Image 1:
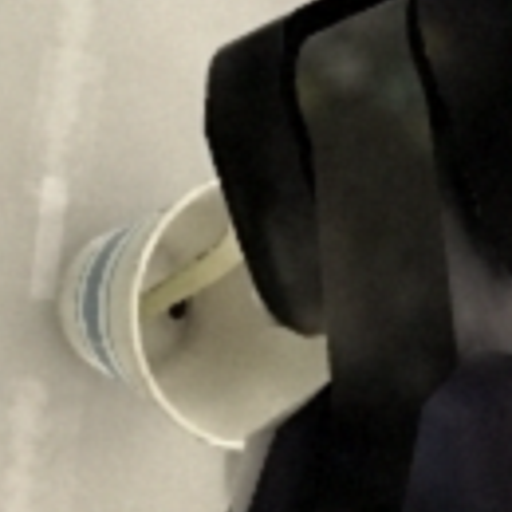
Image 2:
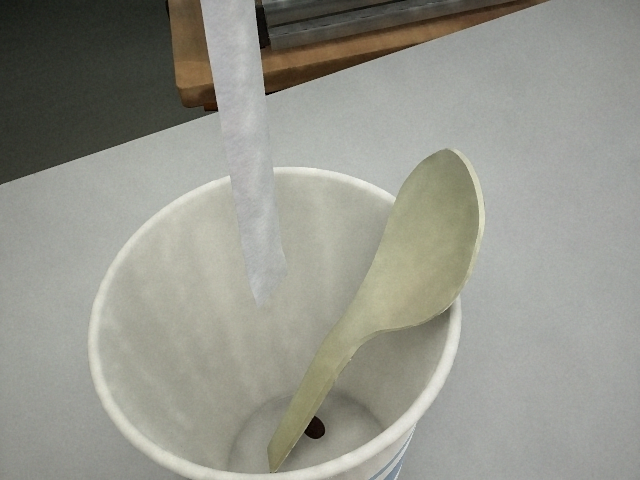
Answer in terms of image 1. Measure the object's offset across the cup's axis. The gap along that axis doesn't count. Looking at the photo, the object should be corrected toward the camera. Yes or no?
No
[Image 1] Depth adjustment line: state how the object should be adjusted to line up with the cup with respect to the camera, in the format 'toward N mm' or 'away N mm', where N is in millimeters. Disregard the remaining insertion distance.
away 1.0 mm
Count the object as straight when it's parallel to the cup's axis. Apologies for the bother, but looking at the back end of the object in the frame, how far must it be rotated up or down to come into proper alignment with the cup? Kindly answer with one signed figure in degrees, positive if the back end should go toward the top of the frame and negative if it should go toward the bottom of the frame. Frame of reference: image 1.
-3°
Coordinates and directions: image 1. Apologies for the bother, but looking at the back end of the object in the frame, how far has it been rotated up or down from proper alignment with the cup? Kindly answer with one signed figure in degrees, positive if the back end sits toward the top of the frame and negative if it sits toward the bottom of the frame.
+3°
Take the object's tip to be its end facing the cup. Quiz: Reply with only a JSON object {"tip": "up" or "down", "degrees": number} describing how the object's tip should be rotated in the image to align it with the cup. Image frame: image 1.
{"tip": "up", "degrees": 3}
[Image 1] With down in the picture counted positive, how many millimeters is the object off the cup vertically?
-0.9 mm
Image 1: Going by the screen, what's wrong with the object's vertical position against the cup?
It's high
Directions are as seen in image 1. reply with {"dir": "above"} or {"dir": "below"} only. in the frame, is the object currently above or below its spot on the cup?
{"dir": "above"}
